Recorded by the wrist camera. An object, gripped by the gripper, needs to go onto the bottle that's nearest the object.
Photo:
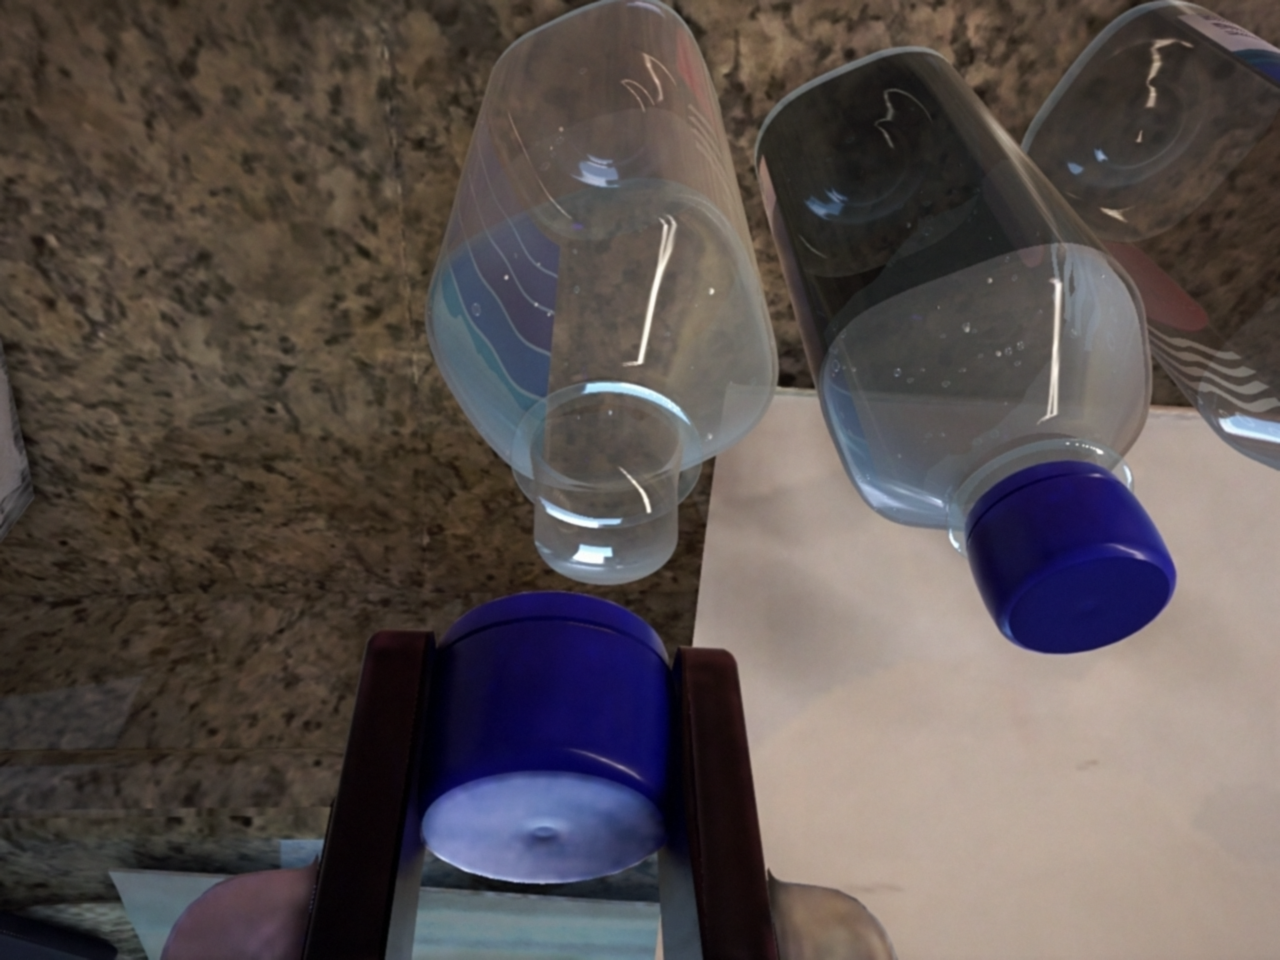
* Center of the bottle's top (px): [605, 538]
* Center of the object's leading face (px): [552, 661]
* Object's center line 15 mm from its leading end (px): [547, 773]
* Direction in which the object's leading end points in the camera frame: [-0.03, -0.68, 0.73]
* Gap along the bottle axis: 30.8 mm
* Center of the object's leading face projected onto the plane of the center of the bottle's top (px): [562, 490]

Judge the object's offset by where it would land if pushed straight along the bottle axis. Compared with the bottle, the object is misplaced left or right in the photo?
Left

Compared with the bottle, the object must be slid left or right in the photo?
Right

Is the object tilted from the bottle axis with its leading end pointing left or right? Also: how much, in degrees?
0.5° left

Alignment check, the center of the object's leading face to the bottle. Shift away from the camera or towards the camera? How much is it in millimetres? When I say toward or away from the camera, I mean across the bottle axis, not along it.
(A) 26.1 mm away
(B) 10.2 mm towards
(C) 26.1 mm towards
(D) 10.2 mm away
D
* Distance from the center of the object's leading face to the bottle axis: 12.2 mm
